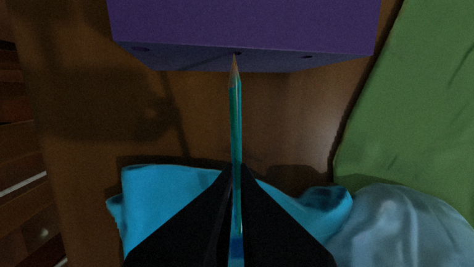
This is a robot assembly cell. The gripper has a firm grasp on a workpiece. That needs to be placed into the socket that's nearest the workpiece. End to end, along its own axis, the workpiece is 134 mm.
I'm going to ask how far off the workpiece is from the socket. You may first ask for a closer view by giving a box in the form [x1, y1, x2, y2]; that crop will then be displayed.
[180, 20, 280, 120]
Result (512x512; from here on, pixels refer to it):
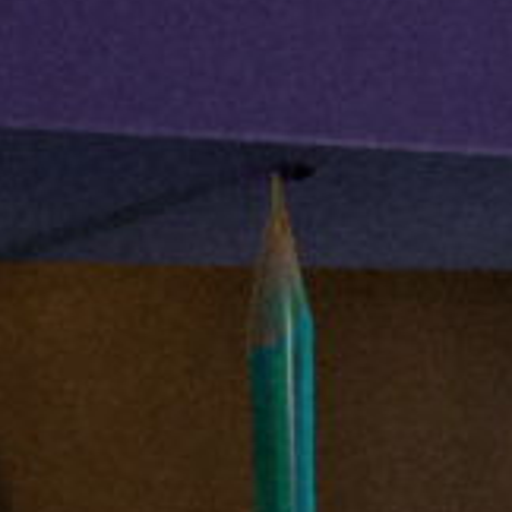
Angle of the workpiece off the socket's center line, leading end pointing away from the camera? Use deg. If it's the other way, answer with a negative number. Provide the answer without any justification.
-14
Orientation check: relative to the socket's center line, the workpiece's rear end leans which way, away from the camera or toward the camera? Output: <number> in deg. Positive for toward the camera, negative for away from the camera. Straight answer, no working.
-14
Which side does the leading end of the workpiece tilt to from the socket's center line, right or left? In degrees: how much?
0°
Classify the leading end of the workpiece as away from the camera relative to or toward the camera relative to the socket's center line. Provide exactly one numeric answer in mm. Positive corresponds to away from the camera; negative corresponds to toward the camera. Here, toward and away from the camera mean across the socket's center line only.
-5
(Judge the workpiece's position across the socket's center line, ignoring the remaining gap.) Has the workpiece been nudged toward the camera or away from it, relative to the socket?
Toward it
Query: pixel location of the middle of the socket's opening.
(278, 173)
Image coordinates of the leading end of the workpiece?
(275, 172)
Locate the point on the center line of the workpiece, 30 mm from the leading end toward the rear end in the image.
(282, 478)
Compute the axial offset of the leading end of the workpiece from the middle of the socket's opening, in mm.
1 mm
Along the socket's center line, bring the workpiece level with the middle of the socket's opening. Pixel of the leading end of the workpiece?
(275, 161)
